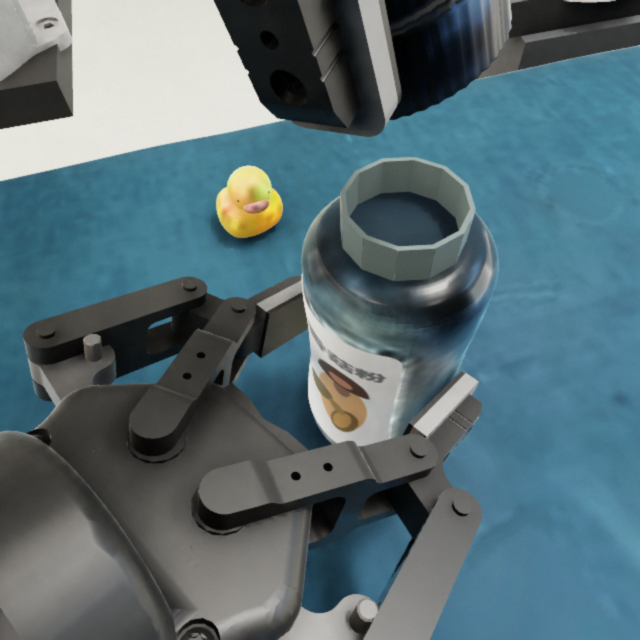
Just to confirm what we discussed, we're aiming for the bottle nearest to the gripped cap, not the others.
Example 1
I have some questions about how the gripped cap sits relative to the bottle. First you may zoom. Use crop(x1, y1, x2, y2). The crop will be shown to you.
crop(190, 0, 570, 380)
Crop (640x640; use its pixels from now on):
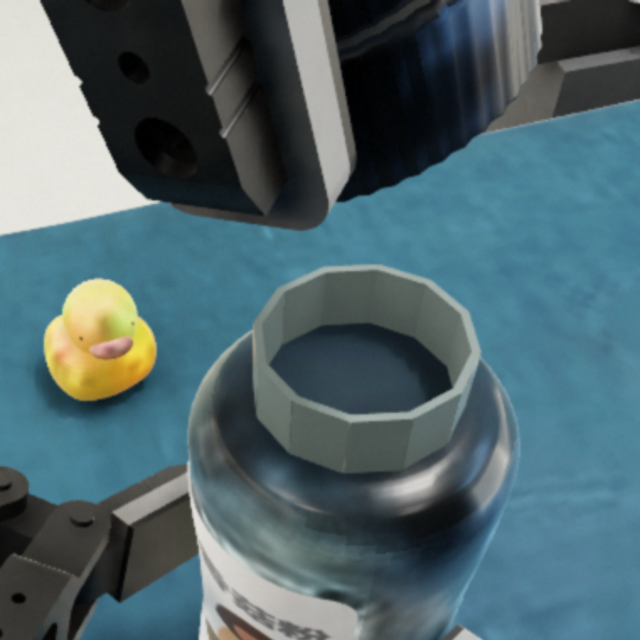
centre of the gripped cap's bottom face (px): [359, 89]
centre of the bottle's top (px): [365, 336]
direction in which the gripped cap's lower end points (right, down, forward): [0.38, 0.52, 0.76]
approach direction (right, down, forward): [0.03, 0.56, 0.83]
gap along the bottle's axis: 40.9 mm
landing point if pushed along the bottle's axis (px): [332, 342]
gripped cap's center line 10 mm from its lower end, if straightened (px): [368, 1]

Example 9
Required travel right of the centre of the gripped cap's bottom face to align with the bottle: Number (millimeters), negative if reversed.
5.0

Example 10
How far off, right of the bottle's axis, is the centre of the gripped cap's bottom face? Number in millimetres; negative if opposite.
-5.0

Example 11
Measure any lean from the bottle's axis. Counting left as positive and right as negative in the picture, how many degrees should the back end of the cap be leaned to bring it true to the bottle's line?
-20°

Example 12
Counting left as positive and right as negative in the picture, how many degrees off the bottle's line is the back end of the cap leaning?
20°

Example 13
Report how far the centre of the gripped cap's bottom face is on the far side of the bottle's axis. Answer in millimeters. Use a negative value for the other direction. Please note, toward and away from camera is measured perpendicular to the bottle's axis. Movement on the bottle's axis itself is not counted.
-1.9

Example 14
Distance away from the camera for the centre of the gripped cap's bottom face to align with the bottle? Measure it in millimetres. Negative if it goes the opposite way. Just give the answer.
1.9
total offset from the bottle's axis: 5.4 mm
